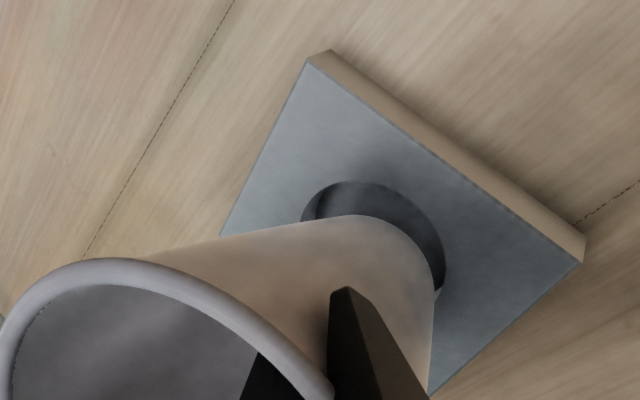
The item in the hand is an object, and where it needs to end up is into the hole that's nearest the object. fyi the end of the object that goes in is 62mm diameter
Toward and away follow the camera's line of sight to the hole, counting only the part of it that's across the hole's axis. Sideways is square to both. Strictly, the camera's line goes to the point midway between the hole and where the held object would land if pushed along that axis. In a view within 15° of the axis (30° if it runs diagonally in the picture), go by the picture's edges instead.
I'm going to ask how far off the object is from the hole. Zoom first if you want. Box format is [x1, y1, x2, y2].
[170, 70, 500, 400]
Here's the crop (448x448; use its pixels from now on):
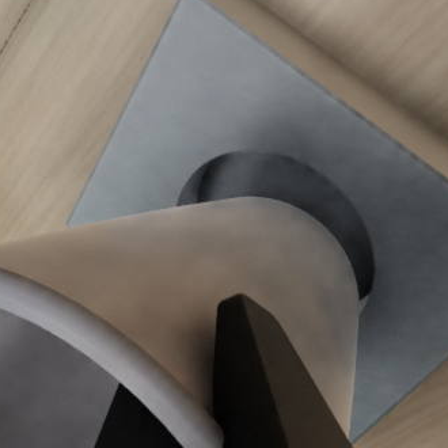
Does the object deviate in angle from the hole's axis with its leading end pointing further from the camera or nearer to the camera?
Further
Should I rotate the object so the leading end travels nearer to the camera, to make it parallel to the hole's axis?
Yes
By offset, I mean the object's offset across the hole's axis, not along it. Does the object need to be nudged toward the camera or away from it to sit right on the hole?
Toward it
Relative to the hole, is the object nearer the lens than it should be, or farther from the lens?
Farther
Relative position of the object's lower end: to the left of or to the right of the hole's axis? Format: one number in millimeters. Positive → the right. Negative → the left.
+6.1
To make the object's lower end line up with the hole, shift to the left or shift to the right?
Left
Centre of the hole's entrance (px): (268,250)
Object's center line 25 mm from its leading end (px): (230,324)
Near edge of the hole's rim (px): (326,177)
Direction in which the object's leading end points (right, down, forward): [0.42, -0.25, 0.87]
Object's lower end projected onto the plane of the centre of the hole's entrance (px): (273,276)
